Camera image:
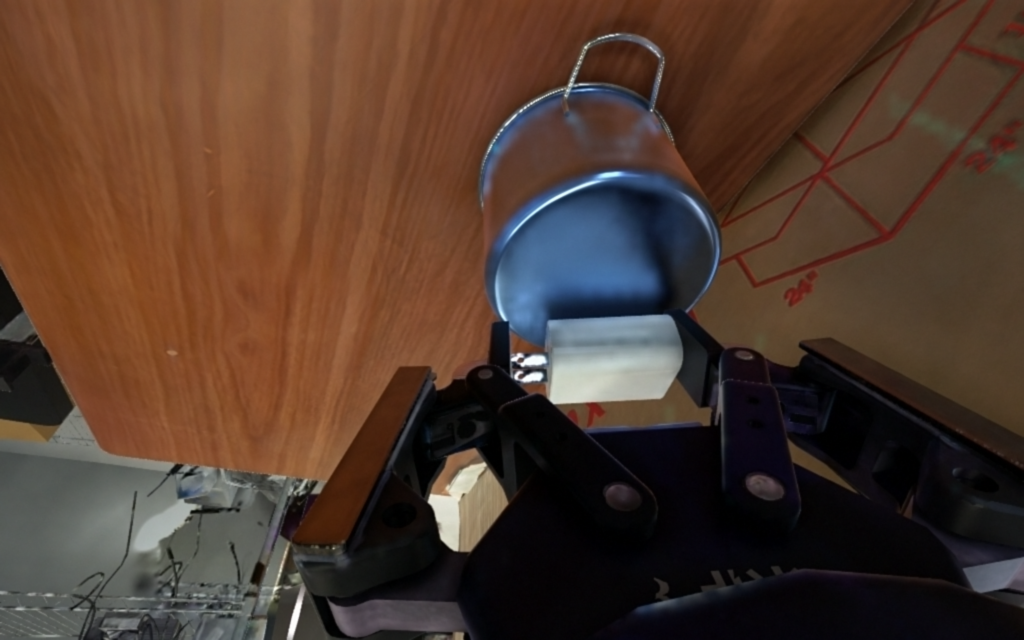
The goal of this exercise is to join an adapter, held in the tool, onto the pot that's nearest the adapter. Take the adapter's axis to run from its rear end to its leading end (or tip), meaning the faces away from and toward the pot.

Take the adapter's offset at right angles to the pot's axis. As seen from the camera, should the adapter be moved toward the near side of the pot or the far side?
near
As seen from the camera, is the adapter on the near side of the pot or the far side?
far
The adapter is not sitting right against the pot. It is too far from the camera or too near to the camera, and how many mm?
Too far from the camera, by 26 mm.
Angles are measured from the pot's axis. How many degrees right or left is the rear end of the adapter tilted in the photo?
1.9° left.
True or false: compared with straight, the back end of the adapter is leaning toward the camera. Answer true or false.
false
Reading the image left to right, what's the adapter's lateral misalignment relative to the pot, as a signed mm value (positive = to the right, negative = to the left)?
-6 mm
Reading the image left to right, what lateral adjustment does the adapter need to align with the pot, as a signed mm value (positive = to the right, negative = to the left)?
+6 mm
